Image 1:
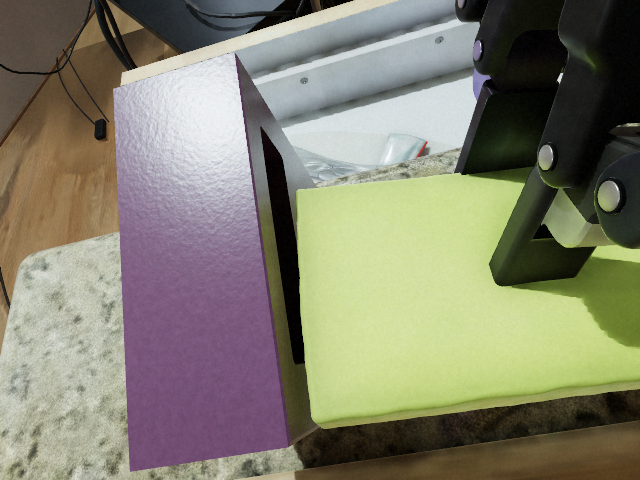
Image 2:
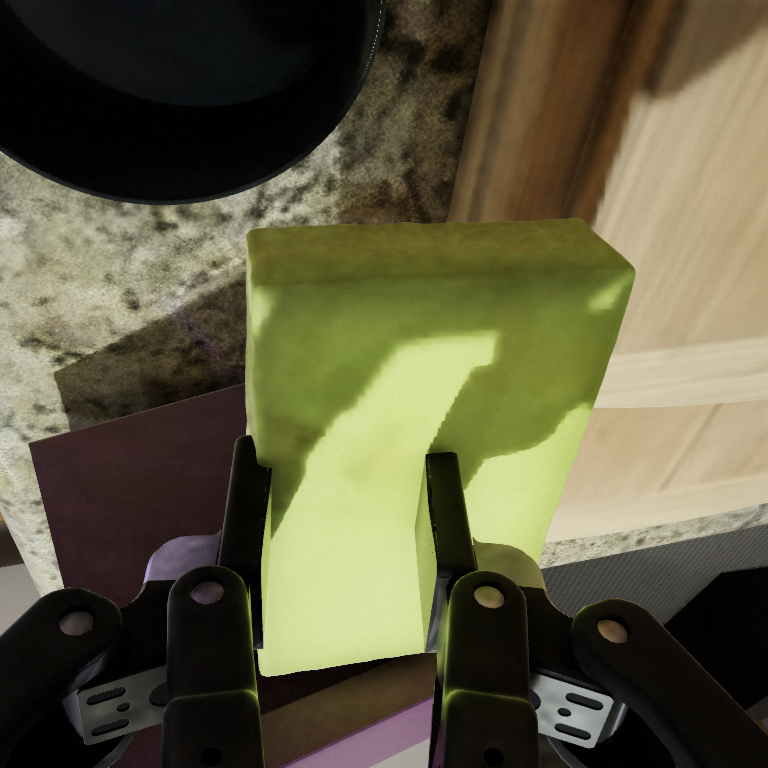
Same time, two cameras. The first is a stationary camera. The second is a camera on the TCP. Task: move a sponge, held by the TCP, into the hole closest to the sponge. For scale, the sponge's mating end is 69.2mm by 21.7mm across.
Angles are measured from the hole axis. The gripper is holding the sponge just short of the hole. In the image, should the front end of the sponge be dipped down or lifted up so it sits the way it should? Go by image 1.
down

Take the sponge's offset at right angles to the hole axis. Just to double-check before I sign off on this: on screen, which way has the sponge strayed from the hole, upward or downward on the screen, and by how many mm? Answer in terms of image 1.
Downward, 19 mm

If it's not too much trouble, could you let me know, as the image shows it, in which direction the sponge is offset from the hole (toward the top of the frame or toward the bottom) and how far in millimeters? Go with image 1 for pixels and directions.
Toward the bottom of the frame, 19 mm

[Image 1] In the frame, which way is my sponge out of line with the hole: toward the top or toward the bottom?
bottom

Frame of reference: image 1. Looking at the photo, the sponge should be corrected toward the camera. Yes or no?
No

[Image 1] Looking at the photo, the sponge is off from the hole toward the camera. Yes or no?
Yes

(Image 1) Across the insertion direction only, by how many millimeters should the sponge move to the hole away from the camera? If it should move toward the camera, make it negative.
+10 mm

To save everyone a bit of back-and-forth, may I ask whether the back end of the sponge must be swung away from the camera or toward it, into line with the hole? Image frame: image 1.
Toward
